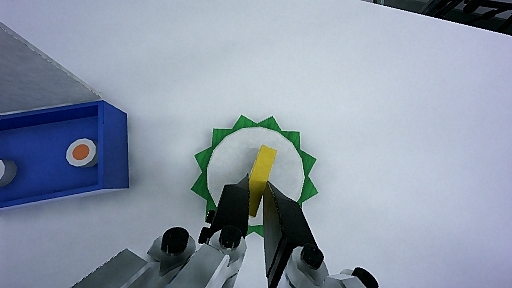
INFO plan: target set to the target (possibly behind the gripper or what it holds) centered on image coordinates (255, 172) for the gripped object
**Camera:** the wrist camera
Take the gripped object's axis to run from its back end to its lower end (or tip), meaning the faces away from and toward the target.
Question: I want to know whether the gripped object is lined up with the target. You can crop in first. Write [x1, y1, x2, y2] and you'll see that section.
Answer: [170, 98, 360, 288]
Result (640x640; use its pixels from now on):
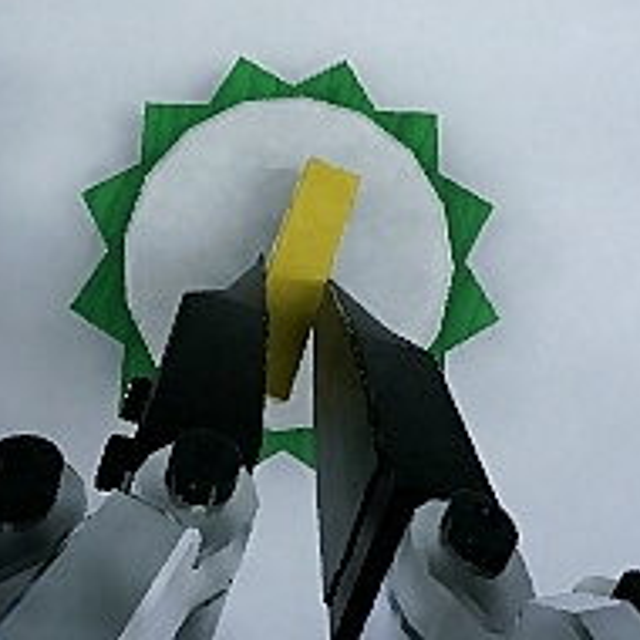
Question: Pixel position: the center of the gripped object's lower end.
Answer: x=290, y=279
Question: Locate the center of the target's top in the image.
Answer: x=289, y=251
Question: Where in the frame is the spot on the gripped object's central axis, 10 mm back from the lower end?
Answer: x=300, y=268
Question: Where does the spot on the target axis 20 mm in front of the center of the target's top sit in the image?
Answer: x=292, y=245
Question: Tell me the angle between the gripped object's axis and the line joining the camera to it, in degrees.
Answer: 16°
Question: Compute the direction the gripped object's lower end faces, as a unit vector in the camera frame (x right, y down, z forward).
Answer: [-0.18, 0.40, 0.90]
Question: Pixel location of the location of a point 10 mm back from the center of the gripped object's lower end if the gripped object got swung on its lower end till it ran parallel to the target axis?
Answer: x=292, y=278
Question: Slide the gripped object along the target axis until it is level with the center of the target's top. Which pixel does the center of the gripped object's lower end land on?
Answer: x=287, y=281
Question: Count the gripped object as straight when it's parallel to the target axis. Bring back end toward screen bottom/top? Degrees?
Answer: Toward screen bottom, 11°
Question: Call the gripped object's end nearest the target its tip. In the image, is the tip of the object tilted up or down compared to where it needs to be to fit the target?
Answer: down
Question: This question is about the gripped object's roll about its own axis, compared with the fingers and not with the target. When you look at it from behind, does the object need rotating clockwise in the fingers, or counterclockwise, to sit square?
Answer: counterclockwise
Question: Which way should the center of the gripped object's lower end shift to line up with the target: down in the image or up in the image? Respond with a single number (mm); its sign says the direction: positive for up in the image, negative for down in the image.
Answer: 6.6
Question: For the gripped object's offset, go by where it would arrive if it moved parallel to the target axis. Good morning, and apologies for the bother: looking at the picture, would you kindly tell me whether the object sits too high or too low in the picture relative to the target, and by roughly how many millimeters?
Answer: Too low, by 6.6 mm
